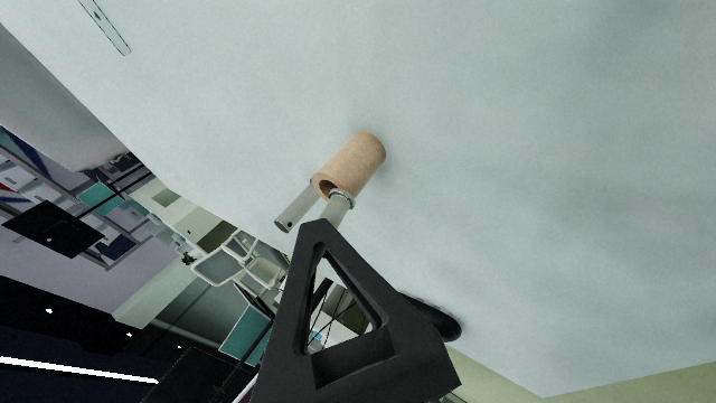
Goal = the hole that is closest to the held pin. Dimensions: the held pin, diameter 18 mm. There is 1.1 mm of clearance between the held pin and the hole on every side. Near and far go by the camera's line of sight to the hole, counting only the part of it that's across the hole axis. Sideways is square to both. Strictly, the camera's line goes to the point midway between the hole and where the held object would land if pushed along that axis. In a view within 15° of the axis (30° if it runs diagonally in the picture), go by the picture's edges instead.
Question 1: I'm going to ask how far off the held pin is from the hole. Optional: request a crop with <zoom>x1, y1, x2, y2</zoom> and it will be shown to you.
<zoom>280, 150, 400, 270</zoom>
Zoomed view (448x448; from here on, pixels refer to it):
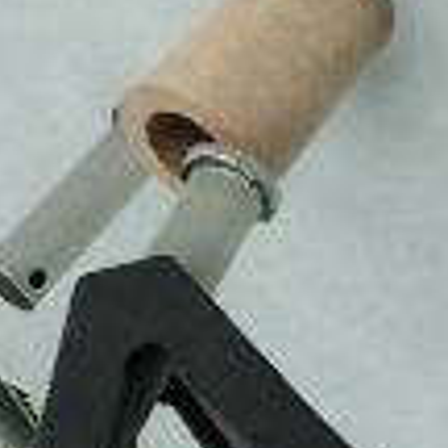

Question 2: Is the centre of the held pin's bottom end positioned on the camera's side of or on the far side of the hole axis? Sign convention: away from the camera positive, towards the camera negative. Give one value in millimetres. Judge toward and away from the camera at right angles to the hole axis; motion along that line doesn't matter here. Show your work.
Leading end at (234, 178), hole at (189, 154)
Gap along the axis ≈ 5.7 mm
Pushed straight in, it lands at (252, 156)
Its miss has a component of 40.0 px towards the camera
Scale that way ≈ 2.9 px/mm
Offset = 40.0 / 2.9 = 13.8 mm
Final answer: -13.8

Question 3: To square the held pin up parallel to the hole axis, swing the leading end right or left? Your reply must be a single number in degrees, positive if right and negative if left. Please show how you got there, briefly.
Leading end at (234, 178)
10 mm back along its center line: (207, 225)
If it were straight, that would be at (200, 220)
The difference has a component of 9.0 px right
At about 6.2 px/mm, that's 9.0 / 6.2 = 1.5 mm
Its tail end leans asin(1.5 / 10) = 9° that way, so its leading end points left
Final answer: +9
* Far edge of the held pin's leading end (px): (216, 197)
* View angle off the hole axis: 60°
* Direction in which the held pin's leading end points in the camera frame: [0.40, -0.76, 0.51]
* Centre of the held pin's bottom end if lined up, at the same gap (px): (171, 175)
